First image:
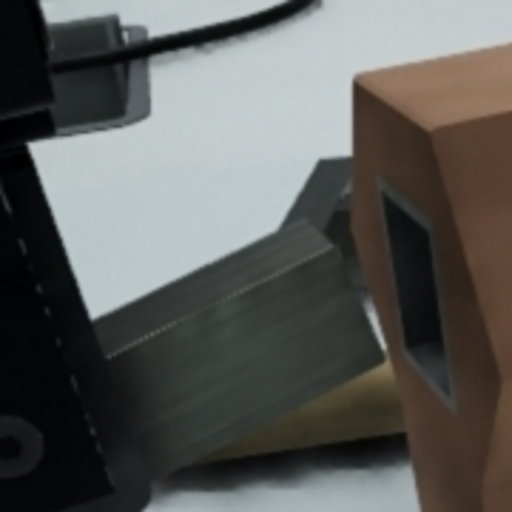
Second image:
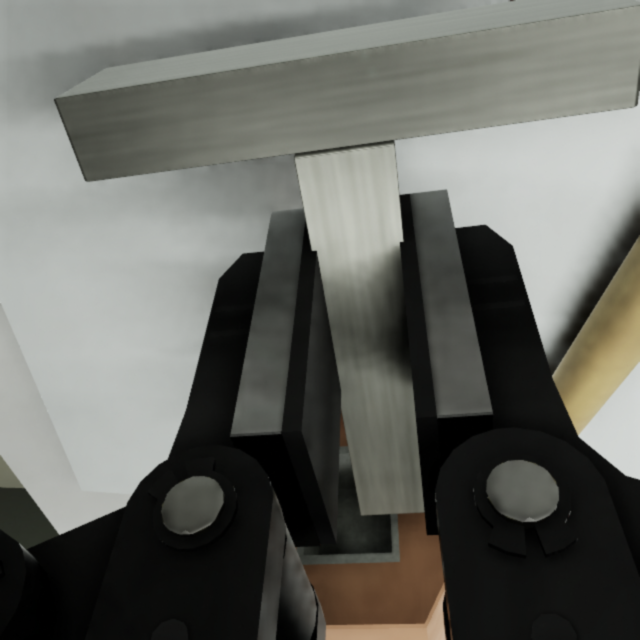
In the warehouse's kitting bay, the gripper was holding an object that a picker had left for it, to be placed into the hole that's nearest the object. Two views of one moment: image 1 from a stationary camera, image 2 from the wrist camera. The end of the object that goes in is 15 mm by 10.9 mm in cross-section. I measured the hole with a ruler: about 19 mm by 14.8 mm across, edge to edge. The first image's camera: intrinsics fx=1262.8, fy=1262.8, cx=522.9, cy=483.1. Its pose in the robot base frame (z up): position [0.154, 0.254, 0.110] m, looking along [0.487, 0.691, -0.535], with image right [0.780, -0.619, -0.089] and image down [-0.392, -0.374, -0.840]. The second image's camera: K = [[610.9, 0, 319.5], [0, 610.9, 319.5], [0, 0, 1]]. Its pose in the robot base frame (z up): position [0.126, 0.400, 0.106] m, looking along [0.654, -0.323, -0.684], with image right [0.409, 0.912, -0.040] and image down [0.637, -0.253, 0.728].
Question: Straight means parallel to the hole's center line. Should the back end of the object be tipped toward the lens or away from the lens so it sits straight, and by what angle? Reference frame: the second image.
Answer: Toward the lens, 13°
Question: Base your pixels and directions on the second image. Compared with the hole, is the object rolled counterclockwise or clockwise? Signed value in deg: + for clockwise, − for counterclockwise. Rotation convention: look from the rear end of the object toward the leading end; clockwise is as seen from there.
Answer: 0
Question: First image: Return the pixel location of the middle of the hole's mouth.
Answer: (416,295)
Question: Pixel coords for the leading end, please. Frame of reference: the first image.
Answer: (348,288)
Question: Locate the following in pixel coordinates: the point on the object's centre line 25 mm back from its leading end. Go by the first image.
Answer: (142,391)
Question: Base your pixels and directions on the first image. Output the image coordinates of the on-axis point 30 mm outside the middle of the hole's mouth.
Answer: (134,368)
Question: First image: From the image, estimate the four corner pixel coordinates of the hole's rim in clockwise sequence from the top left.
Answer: (381,190), (428,231), (451,401), (405,349)
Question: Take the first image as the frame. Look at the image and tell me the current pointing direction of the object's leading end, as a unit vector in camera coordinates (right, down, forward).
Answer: [0.86, -0.47, 0.17]
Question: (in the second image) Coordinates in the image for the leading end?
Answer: (393,479)
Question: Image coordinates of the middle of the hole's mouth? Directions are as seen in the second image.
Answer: (347,500)
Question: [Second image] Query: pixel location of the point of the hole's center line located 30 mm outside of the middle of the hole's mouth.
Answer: (318,400)
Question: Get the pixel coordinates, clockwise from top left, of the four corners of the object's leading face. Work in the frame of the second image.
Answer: (362,448), (423,444), (429,514), (361,517)
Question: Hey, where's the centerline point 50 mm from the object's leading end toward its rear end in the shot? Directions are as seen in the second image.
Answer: (356,203)
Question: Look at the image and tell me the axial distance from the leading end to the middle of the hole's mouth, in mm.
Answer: 5 mm
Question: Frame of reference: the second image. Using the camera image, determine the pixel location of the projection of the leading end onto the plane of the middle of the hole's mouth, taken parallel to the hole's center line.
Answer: (396,493)
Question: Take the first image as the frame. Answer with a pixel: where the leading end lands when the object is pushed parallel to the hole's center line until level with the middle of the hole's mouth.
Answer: (391,277)
